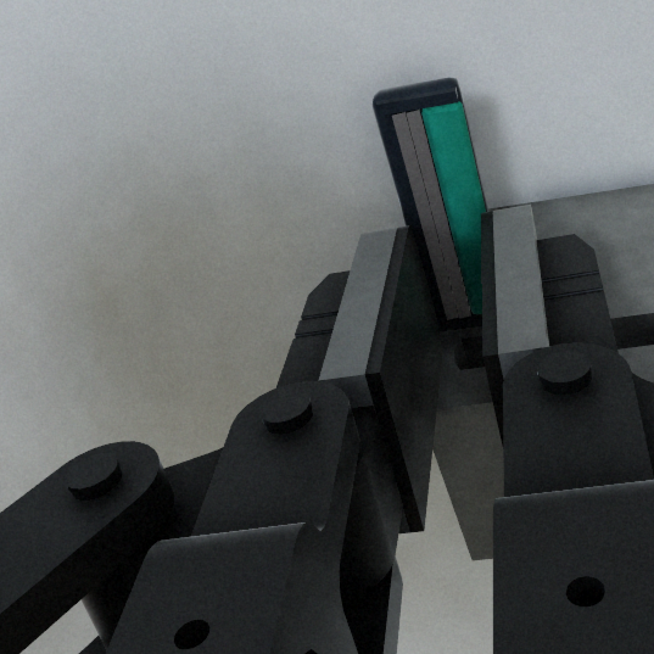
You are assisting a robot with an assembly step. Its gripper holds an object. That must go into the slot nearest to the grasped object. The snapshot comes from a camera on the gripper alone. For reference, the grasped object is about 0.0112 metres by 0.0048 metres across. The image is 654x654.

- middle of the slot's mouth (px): [494, 349]
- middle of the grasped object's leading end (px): [472, 318]
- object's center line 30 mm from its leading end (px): [429, 146]
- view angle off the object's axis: 49°
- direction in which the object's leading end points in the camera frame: [0.22, 0.79, 0.58]
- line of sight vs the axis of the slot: 37°
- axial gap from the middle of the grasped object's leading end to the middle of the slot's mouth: 0.0042 m
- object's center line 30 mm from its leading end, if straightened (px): [435, 170]
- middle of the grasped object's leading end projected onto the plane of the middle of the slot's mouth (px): [476, 335]
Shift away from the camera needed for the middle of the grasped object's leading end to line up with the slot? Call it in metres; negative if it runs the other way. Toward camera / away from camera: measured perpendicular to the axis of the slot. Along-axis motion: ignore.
-0.0033
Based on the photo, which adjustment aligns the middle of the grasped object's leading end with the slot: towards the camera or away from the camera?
towards
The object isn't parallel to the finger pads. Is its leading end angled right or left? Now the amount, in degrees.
0°
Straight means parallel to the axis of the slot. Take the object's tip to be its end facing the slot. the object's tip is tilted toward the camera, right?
yes
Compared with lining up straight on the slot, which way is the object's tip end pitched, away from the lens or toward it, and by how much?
Toward the lens, 10°
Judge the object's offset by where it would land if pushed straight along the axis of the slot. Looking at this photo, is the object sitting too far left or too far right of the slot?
It's sitting too far left.
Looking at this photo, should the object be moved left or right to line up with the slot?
It should be moved right.
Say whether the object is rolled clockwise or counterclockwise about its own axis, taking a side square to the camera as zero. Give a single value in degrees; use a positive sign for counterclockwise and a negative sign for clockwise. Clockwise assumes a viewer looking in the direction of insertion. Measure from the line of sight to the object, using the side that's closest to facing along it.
-10
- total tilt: 10°
